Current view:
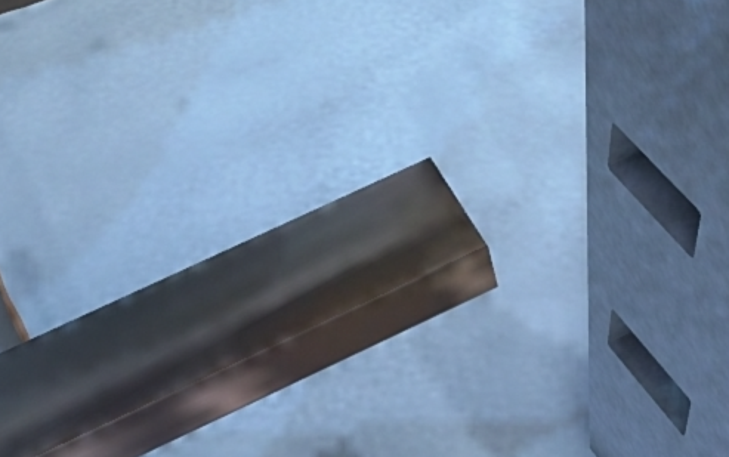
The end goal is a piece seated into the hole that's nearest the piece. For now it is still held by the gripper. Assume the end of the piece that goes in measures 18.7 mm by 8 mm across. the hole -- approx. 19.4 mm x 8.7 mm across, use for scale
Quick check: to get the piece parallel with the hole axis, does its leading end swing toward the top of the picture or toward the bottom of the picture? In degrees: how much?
1 degree down
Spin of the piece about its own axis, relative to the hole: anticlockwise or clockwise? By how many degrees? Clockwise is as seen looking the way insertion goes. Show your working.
Across its leading end, its midline runs from (458, 193) to (476, 242)
Matched to the hole, that would run from (459, 196) to (474, 240)
So it's rolled about 6° anticlockwise
Final answer: 6 degrees anticlockwise
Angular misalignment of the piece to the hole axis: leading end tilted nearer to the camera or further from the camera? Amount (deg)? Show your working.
If it were straight, the piece would be seen about 72° from end-on
It's seen about 85° from end-on
Its rear end leans 85 - 72 = 13° further from the camera, so its leading end points nearer to the camera
Final answer: 13 degrees nearer
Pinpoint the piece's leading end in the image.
(467, 218)
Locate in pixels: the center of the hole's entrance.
(652, 189)
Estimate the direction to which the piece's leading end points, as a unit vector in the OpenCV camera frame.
[0.90, -0.40, 0.16]
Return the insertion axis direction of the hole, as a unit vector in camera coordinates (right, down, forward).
[0.86, -0.35, 0.38]
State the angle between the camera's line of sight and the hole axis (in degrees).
66
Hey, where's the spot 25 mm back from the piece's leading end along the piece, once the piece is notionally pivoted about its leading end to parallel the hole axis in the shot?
(265, 308)
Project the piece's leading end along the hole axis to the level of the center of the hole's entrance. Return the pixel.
(634, 144)
